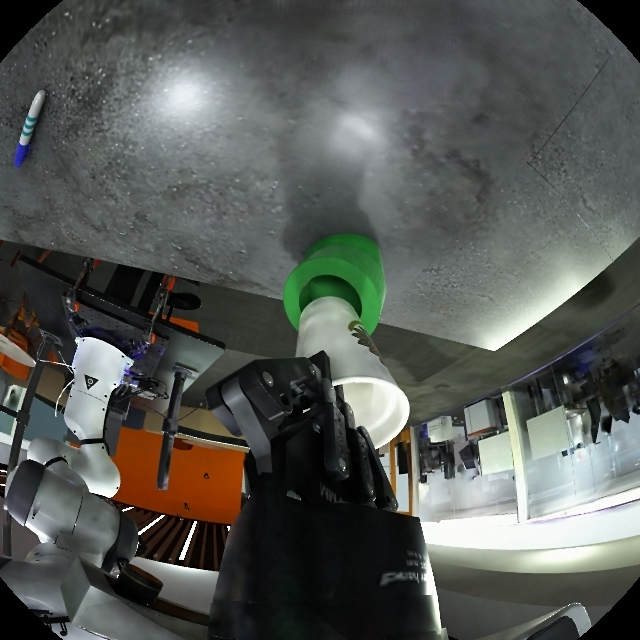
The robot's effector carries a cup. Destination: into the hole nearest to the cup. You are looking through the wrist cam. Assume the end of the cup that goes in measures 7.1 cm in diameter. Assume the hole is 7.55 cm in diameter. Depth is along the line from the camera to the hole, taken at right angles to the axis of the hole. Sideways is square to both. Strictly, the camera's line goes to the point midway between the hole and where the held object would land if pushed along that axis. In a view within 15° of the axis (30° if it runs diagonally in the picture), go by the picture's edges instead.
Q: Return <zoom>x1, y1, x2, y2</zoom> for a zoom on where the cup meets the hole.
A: <zoom>230, 270, 420, 460</zoom>
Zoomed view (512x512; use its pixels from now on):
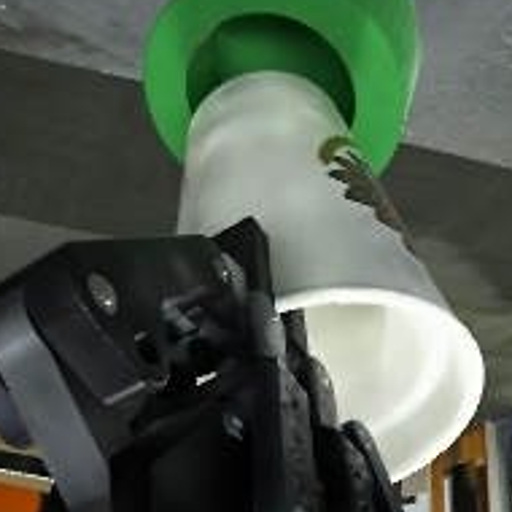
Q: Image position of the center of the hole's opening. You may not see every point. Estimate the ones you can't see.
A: (268, 97)
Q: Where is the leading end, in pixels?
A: (264, 139)
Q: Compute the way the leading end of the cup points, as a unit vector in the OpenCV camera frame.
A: [-0.08, -0.50, 0.86]
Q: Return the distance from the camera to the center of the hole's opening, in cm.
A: 32.5 cm
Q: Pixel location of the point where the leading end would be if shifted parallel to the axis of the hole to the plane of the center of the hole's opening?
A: (272, 126)
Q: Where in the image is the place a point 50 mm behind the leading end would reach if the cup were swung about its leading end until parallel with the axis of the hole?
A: (226, 201)
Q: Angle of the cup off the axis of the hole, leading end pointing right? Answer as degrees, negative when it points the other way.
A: -21
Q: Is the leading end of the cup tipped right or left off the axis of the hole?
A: left
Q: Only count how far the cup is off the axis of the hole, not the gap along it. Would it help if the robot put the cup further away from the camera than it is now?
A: No
